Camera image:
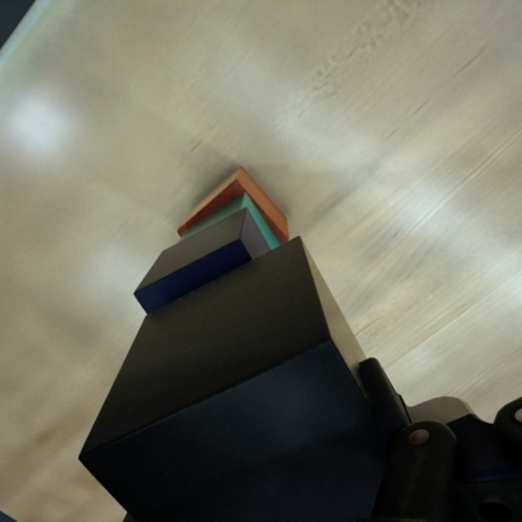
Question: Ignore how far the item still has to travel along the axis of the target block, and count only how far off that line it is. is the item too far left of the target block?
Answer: no
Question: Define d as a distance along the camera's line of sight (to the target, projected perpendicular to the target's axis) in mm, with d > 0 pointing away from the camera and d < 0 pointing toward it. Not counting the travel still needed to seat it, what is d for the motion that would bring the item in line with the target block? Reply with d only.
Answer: -4
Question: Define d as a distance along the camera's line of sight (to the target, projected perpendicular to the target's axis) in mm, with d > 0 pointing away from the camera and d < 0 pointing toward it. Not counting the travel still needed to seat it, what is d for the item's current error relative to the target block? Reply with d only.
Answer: 4
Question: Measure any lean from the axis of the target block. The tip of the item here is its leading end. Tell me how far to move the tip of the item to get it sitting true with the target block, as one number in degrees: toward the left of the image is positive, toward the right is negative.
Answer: -2°
